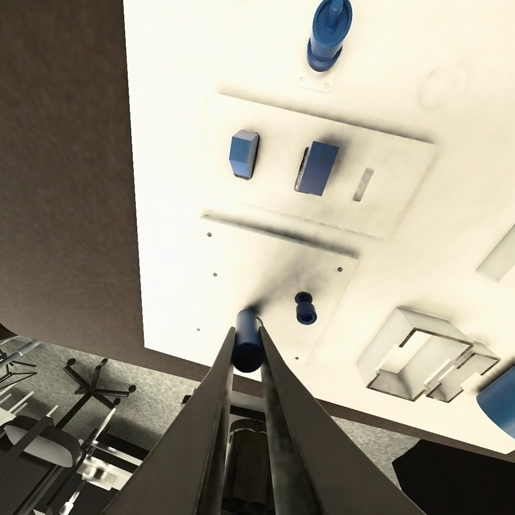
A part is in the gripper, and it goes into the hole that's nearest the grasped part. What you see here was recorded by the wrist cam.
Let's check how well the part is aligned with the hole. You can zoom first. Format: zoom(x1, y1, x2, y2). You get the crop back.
zoom(190, 260, 320, 390)
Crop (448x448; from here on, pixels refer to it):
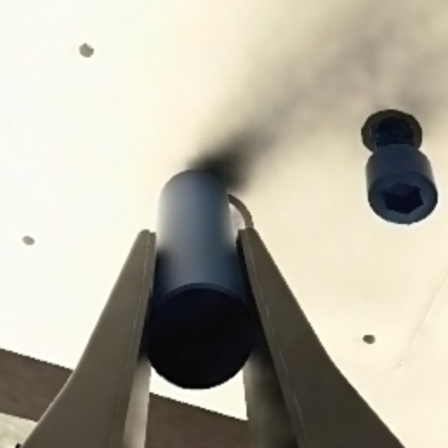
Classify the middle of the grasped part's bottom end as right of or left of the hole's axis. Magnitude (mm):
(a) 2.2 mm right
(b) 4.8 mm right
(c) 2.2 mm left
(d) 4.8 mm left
d
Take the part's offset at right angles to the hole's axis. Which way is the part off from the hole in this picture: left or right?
left
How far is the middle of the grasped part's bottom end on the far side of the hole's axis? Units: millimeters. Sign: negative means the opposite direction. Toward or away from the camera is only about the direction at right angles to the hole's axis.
-9.6
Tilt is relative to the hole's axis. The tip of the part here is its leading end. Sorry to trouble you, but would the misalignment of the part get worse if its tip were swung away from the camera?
Yes
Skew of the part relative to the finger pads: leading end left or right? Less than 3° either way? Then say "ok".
ok
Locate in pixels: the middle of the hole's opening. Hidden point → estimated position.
[209, 223]
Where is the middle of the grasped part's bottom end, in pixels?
[193, 203]
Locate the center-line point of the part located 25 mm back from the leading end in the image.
[195, 255]
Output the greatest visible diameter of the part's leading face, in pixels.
71
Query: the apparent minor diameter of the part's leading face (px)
68
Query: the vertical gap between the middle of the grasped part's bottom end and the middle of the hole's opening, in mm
5.0
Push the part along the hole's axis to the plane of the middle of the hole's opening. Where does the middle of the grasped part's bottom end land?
[197, 188]
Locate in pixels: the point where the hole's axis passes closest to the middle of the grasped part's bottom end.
[205, 239]
